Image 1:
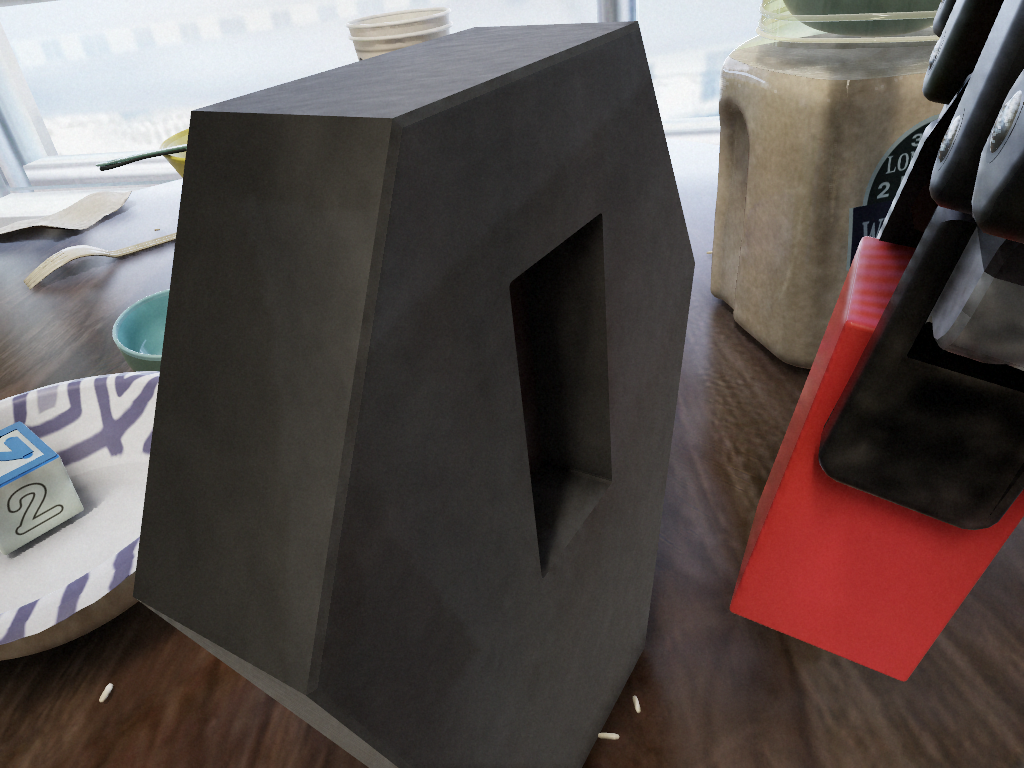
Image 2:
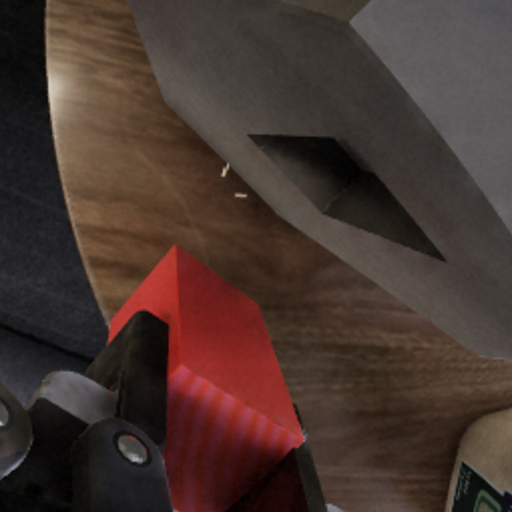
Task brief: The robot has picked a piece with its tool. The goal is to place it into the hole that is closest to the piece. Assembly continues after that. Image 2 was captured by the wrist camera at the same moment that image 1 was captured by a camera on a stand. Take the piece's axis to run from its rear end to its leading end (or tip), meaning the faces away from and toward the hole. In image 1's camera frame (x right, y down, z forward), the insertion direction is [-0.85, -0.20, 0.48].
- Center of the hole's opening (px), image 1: (570, 403)
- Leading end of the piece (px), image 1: (791, 434)
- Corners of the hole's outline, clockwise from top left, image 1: (508, 283), (602, 210), (612, 482), (542, 580)
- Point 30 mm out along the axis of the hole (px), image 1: (734, 442)
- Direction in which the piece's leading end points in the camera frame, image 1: [-0.90, -0.31, 0.30]
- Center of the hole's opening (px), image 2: (330, 186)
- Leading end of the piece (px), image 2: (230, 326)
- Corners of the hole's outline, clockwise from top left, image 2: (245, 133), (344, 138), (449, 263), (322, 214)
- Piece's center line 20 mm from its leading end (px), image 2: (174, 386)
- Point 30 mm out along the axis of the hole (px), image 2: (237, 285)
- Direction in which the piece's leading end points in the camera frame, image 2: [0.64, -0.74, -0.19]
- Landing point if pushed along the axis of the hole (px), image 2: (345, 202)
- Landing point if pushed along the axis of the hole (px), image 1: (583, 386)
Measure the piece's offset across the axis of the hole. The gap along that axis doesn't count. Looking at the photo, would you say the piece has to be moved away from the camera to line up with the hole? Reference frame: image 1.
No
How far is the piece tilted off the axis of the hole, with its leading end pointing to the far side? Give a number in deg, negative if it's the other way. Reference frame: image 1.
-11
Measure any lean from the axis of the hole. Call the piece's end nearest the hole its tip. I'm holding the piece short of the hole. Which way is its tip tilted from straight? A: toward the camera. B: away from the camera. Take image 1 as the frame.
A
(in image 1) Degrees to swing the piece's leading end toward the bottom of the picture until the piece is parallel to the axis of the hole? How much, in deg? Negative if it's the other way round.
+5
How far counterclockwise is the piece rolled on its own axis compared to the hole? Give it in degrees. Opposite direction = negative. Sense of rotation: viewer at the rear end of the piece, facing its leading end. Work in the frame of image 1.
0
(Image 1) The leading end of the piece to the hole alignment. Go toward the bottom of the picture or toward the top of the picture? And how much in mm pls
Down, 3.5 mm
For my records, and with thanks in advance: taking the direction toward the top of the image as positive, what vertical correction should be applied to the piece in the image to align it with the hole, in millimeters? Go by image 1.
-3.5 mm
